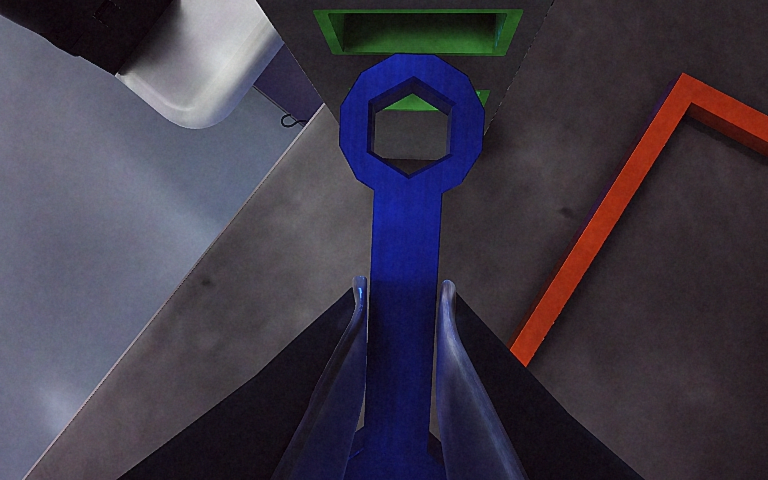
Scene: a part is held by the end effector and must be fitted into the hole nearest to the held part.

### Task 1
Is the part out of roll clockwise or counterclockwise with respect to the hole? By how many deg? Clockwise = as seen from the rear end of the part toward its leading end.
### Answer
3.1° clockwise

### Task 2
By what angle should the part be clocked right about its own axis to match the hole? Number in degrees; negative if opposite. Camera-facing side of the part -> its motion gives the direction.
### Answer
-3.1

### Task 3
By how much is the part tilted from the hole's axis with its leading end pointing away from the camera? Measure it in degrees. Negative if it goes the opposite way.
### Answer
-6.5

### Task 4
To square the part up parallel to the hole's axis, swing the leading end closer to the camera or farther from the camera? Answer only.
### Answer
Farther

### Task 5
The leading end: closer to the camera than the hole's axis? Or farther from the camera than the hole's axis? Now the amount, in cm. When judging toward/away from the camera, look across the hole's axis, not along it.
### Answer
0.02 cm farther

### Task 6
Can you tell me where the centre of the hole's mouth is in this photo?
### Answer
(416, 34)

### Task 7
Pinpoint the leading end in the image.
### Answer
(414, 61)

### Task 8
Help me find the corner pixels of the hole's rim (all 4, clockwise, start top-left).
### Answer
(327, 13), (508, 13), (493, 53), (342, 52)

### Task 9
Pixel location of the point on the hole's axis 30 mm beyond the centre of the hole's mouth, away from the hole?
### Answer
(408, 177)

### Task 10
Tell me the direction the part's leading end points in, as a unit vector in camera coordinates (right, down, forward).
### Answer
[0.04, -1.00, -0.09]

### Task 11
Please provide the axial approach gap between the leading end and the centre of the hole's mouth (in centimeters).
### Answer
0.57

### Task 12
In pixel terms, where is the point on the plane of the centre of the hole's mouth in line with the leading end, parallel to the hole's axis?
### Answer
(415, 35)

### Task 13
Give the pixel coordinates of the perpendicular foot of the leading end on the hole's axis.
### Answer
(414, 61)
